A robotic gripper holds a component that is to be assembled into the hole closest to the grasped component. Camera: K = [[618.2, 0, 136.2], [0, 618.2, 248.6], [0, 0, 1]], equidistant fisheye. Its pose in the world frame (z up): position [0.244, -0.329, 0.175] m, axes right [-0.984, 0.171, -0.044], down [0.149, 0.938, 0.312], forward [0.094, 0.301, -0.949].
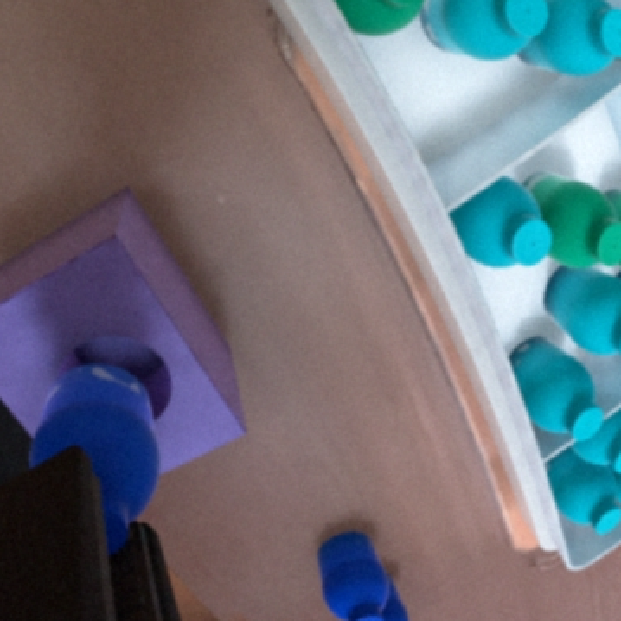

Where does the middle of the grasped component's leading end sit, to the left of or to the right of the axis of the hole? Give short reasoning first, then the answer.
Leading end at (98, 408), hole at (114, 387)
Gap along the axis ≈ 9.4 mm
Pushed straight in, it lands at (102, 386)
Its miss has a component of 12.2 px to the left
Scale that way ≈ 4.21 px/mm
Offset = 12.2 / 4.21 = 2.9 mm
Final answer: left
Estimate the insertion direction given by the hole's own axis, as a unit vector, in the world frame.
[0.00, 0.00, -1.00]
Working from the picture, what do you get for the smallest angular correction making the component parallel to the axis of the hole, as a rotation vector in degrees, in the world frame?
[0, 4, 0]
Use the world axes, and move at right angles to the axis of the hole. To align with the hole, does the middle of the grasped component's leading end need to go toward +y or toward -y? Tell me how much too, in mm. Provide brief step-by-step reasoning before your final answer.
Move to the right ≈ 2.9 mm, along [-0.95, 0.32, 0.00]
Move further from the camera ≈ -0.5 mm, along [0.32, 0.95, 0.00]
y: 2.9 × 0.32 + -0.5 × 0.95 = 0.5 mm
Final answer: +y, 0.5 mm
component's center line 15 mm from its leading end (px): (96, 446)
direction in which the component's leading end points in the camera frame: [-0.02, -0.30, 0.95]
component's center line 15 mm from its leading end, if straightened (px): (91, 447)
